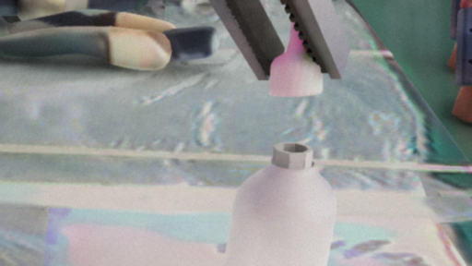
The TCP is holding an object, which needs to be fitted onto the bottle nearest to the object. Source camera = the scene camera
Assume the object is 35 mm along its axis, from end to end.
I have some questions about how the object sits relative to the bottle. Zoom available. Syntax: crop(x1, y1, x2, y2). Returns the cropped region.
crop(190, 20, 370, 200)
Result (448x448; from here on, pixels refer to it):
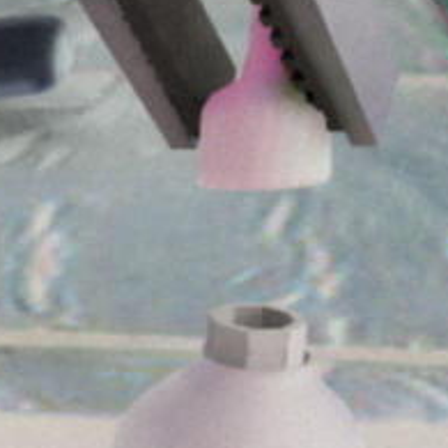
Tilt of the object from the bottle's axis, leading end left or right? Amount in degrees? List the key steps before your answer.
Leading end at [261, 185]
10 mm back along its center line: [265, 107]
If it were straight, that would be at [268, 108]
The difference has a component of 3.4 px left
At about 8.02 px/mm, that's 3.4 / 8.02 = 0.4 mm
Its tail end leans asin(0.4 / 10) = 2° that way, so its leading end points right
Final answer: 2 degrees right
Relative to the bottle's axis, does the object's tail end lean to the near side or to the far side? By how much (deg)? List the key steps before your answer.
Leading end at [261, 185]
10 mm back along its center line: [265, 107]
If it were straight, that would be at [268, 108]
The difference has a component of 1.6 px to the far side
At about 2.02 px/mm, that's 1.6 / 2.02 = 0.8 mm
Its tail end leans asin(0.8 / 10) = 5° that way, so its leading end points to the near side
Final answer: 5 degrees to the far side
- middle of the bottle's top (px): [257, 317]
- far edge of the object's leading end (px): [263, 173]
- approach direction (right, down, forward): [-0.07, 0.95, 0.30]
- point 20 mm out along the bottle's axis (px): [270, 167]
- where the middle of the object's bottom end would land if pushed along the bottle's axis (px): [250, 322]
